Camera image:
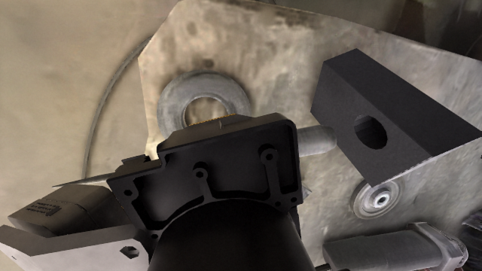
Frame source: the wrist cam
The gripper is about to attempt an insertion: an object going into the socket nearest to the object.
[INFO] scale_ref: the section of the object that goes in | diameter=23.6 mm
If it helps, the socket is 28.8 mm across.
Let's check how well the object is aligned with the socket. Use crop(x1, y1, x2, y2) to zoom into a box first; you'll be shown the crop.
crop(300, 60, 420, 180)
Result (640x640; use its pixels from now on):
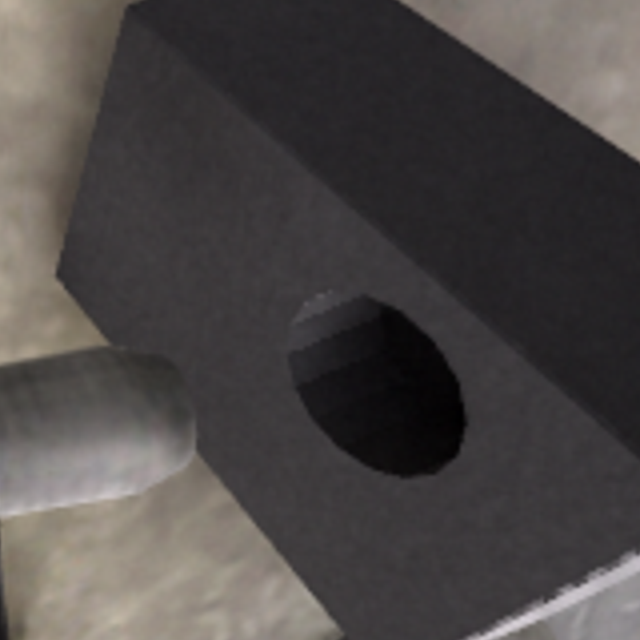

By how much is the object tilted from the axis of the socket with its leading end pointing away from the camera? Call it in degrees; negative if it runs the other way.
-5

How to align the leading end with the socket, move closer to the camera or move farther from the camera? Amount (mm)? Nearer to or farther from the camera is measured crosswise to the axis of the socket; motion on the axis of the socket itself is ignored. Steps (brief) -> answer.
Leading end at (167, 410), socket at (367, 385)
Gap along the axis ≈ 24.2 mm
Pushed straight in, it lands at (308, 351)
Its miss has a component of 33.2 px farther from the camera
Scale that way ≈ 4.71 px/mm
Offset = 33.2 / 4.71 = 7.0 mm
Answer: Closer, 7.0 mm

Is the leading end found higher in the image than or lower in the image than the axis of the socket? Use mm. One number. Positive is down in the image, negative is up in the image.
-7.8

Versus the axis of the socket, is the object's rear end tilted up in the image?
Yes

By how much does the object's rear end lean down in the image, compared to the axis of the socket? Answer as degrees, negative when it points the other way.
-13
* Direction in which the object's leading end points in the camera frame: [0.98, -0.19, -0.11]
